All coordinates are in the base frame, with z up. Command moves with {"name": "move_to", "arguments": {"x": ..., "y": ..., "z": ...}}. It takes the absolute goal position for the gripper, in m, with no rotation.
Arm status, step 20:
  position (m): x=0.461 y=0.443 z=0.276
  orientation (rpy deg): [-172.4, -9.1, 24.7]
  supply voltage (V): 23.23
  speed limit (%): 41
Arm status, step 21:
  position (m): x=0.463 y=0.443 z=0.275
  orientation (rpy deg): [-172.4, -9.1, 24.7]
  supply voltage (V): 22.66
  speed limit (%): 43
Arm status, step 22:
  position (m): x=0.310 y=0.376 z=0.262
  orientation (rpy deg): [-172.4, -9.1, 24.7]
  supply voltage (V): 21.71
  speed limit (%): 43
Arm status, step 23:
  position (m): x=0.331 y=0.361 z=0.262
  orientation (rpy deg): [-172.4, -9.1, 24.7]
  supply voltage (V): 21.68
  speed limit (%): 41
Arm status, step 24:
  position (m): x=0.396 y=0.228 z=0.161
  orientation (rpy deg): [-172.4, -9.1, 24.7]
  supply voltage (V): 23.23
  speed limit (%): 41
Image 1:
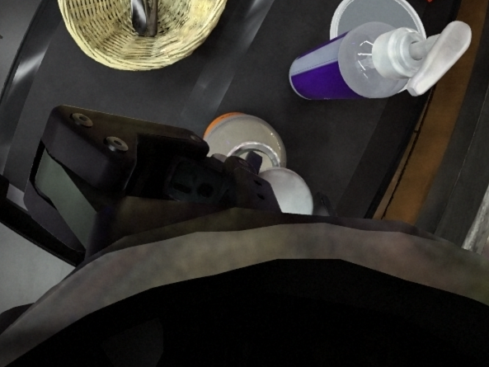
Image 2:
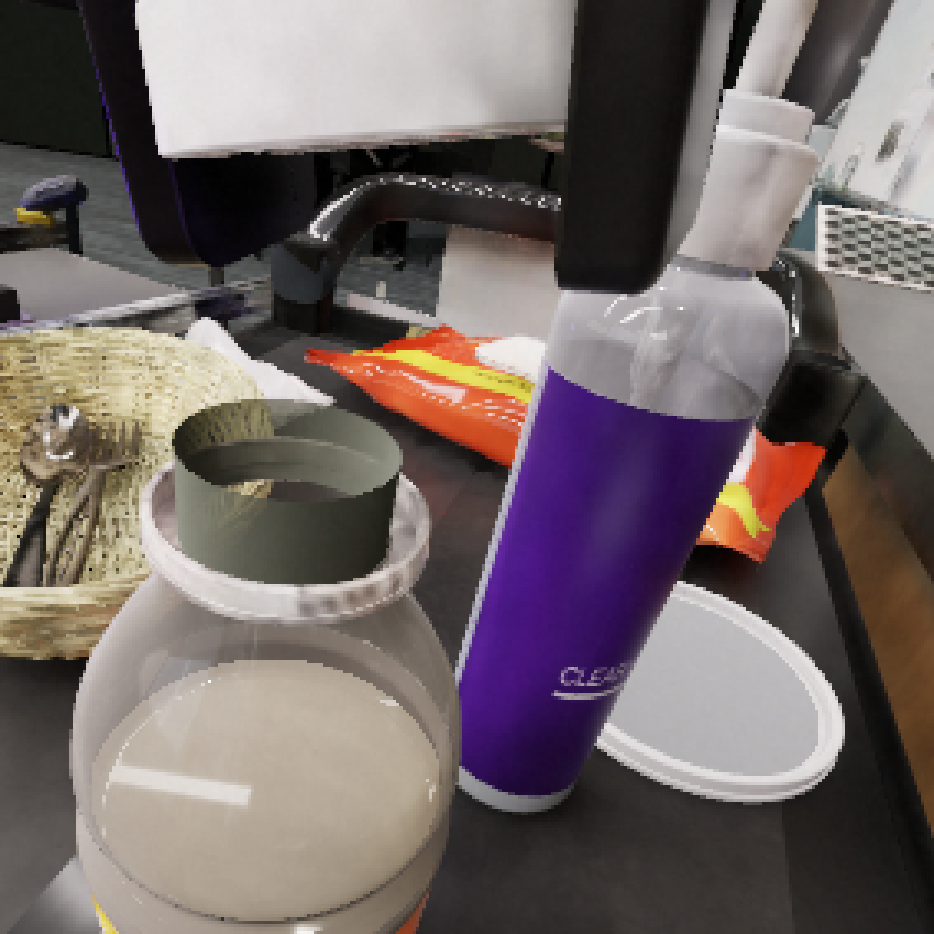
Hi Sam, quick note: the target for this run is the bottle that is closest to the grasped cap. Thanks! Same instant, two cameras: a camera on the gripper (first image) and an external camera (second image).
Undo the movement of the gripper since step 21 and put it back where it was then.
{"name": "move_to", "arguments": {"x": 0.463, "y": 0.443, "z": 0.275}}
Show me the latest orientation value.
[-172.4, -9.1, 24.7]
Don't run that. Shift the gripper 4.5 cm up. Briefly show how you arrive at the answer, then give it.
Now at x=0.396 y=0.228 z=0.161
Move by x=0.000 y=0.000 z=0.045
x: 0.396 + 0.000 = 0.396
y: 0.228 + 0.000 = 0.228
z: 0.161 + 0.045 = 0.206
So: {"name": "move_to", "arguments": {"x": 0.396, "y": 0.228, "z": 0.206}}
